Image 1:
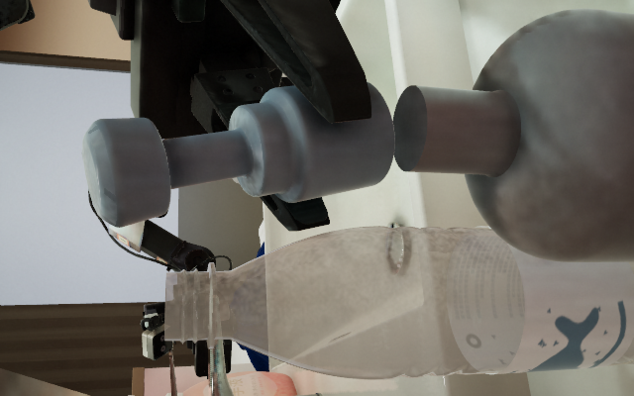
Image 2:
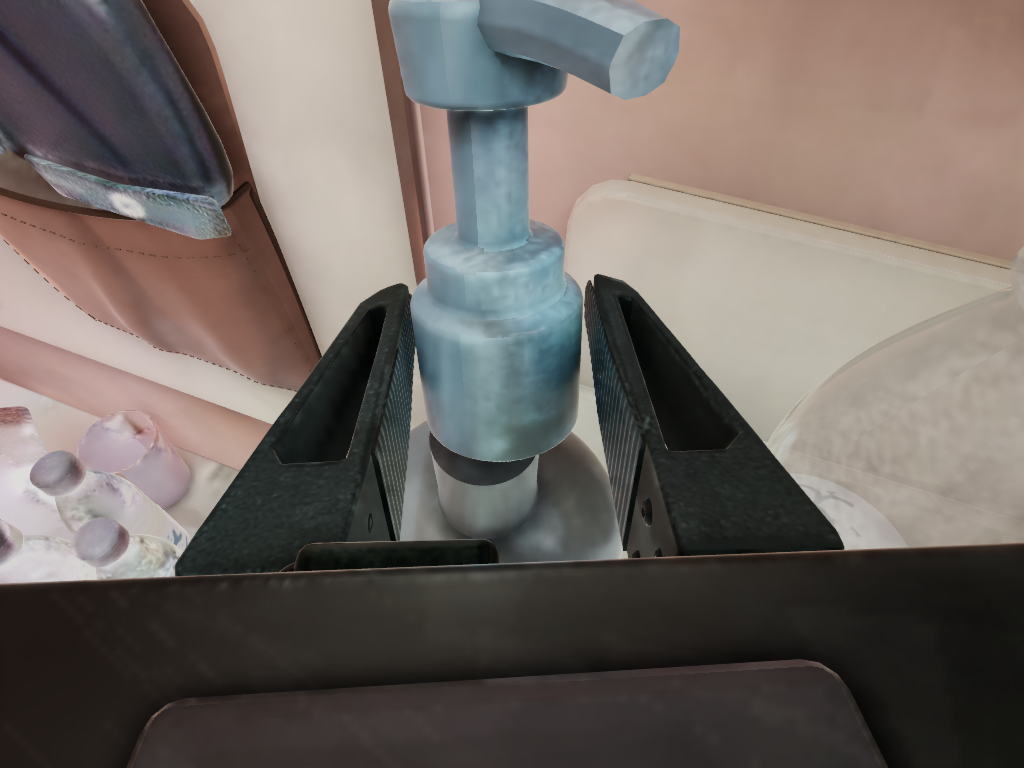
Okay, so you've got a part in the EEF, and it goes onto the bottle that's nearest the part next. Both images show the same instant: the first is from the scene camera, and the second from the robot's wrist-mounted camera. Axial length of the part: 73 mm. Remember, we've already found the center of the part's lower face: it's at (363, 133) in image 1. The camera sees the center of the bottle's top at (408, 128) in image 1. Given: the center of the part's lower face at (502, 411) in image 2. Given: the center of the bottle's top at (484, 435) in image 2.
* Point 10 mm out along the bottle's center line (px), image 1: (374, 126)
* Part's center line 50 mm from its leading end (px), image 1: (188, 161)
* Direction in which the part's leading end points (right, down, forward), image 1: [0.86, -0.18, 0.47]
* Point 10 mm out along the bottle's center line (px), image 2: (483, 409)
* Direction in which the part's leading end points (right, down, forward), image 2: [0.03, 0.80, 0.60]
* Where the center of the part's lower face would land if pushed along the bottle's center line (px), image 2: (502, 441)
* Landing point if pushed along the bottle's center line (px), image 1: (402, 135)

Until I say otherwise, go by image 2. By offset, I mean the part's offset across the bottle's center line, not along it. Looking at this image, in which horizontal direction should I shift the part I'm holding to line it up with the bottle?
To the left.

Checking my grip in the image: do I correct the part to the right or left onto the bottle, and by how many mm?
Left, 3.7 mm

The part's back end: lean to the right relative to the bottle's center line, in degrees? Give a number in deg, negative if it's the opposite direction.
-1

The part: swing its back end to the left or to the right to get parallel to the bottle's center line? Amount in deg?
Right, 1 degree

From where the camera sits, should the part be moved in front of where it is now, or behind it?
behind

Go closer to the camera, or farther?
Farther.

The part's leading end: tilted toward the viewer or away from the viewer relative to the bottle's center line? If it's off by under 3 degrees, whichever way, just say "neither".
Toward

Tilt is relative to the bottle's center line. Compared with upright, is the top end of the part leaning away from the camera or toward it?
away

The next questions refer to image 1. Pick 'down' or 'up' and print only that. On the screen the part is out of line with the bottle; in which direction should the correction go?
up

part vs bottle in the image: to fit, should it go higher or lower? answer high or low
high
